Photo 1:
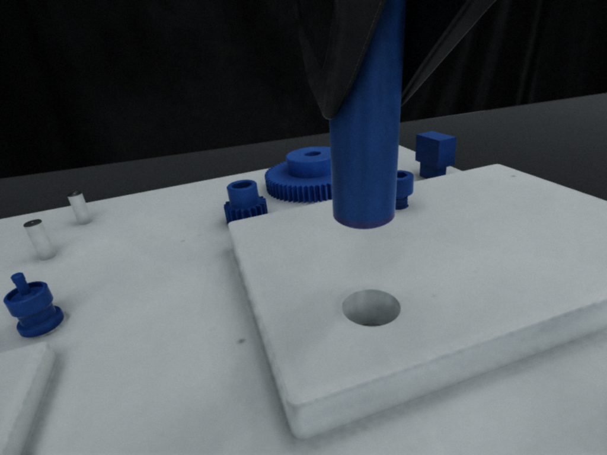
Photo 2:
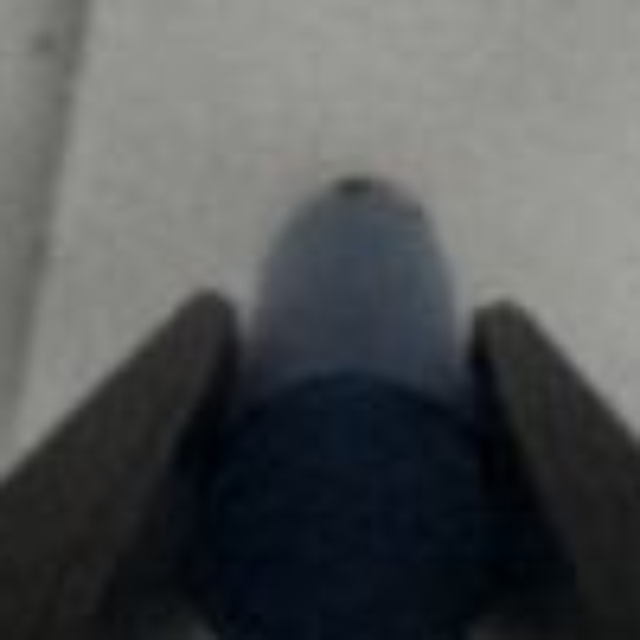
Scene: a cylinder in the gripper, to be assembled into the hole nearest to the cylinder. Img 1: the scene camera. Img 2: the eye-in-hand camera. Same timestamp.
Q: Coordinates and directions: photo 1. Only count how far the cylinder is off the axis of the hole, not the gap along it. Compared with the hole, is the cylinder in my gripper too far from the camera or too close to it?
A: It's too far from the camera.
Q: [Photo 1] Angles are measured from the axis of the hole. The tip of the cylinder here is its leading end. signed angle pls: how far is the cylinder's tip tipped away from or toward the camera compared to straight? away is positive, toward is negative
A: +4°
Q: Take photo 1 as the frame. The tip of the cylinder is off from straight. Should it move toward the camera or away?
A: toward
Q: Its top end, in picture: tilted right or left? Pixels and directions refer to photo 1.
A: right
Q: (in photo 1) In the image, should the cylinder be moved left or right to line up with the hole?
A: Right
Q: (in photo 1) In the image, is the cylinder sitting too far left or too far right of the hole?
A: Left
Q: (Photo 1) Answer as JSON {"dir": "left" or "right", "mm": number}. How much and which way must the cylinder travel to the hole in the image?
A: {"dir": "right", "mm": 1.3}
